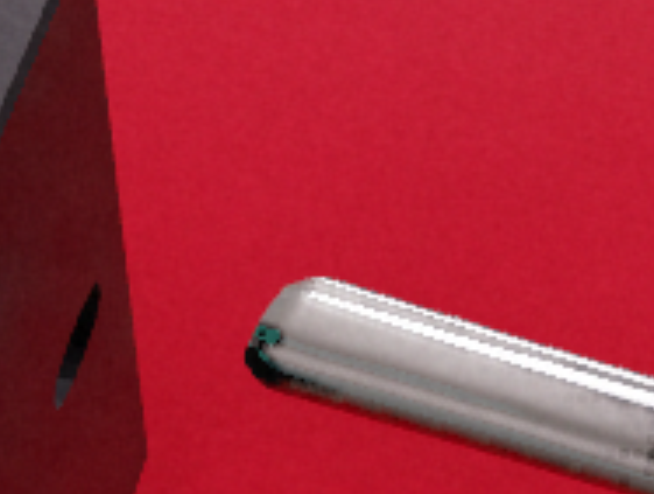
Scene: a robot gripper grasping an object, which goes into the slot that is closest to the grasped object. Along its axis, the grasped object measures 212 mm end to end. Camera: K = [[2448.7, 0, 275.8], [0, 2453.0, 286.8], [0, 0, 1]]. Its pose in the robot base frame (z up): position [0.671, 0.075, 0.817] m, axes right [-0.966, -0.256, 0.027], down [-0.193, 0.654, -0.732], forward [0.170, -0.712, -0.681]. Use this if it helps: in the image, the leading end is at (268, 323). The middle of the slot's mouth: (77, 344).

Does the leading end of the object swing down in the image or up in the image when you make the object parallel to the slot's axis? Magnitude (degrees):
5.6° down

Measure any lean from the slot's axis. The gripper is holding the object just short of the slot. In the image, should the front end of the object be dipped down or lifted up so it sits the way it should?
down

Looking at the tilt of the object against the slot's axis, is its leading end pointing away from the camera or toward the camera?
away

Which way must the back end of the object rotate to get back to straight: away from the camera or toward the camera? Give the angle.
Away from the camera, 15.0°

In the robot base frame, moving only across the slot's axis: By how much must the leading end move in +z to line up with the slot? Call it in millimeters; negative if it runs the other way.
-6.2

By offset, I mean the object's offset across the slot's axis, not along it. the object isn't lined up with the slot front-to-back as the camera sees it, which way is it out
forward, toward the camera

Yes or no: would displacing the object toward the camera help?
No

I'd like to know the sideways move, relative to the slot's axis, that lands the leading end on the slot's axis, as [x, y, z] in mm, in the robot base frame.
[0.0, 0.3, -6.2]

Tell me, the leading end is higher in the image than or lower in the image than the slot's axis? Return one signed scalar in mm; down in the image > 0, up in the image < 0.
-4.5

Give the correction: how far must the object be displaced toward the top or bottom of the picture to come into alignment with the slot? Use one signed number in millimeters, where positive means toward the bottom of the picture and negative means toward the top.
+4.5 mm

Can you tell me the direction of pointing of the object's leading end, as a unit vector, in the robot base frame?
[0.96, -0.25, -0.11]
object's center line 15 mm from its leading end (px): (447, 379)
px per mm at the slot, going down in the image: 12.8
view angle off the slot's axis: 75.9°
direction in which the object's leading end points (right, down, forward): [-0.87, -0.27, 0.42]
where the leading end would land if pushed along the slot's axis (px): (76, 284)
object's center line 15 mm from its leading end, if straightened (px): (463, 363)
